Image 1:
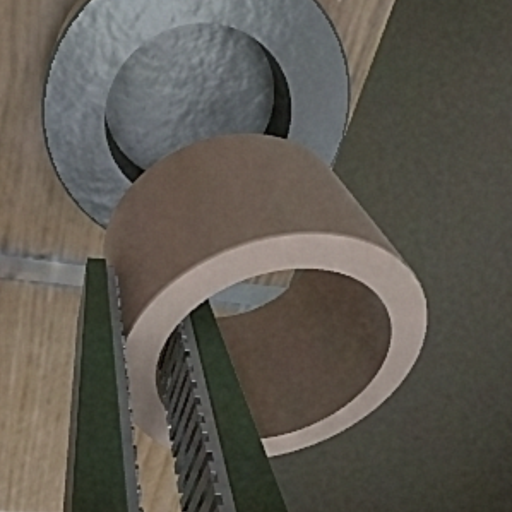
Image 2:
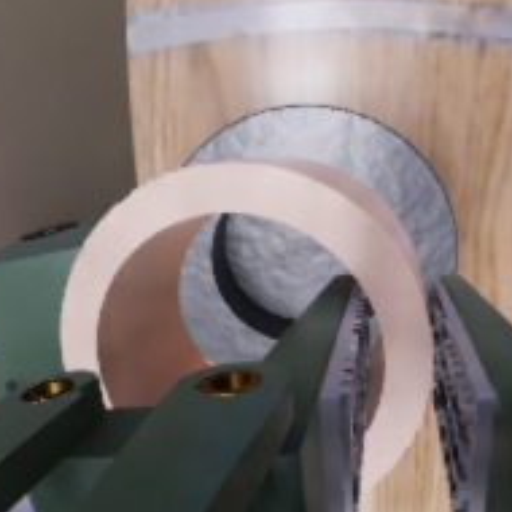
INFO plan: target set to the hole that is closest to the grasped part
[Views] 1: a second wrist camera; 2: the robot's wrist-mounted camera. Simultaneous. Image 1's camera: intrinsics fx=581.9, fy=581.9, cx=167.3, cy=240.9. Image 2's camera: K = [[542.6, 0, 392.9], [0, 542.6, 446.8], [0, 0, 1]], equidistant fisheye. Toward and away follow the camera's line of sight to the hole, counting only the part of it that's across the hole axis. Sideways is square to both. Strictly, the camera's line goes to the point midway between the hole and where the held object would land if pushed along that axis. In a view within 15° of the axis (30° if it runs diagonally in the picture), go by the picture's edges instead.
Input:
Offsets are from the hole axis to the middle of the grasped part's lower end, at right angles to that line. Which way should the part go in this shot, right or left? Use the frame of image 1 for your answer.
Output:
It should go right.
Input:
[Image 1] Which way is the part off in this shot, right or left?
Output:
It's off to the left.
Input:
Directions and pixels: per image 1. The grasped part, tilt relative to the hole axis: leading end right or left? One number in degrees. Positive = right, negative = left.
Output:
-0.9
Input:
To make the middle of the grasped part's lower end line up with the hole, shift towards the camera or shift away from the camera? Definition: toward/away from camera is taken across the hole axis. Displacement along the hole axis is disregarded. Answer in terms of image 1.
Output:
towards
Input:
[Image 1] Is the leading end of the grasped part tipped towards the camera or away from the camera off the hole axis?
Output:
towards
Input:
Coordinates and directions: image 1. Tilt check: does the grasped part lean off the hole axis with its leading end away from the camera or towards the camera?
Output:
towards
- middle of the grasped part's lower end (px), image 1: x=227, y=247
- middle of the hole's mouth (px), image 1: x=199, y=122
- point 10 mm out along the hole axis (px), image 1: x=202, y=129
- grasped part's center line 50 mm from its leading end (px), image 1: x=275, y=364
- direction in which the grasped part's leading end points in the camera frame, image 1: [-0.15, -0.57, 0.81]
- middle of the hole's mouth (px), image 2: x=303, y=259
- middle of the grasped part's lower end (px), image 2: x=279, y=298
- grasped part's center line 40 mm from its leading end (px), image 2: x=243, y=348
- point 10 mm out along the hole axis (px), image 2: x=301, y=265
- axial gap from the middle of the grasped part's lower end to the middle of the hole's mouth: 86.0 mm
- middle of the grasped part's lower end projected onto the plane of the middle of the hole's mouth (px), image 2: x=303, y=231
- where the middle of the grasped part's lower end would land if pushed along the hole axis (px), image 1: x=191, y=149
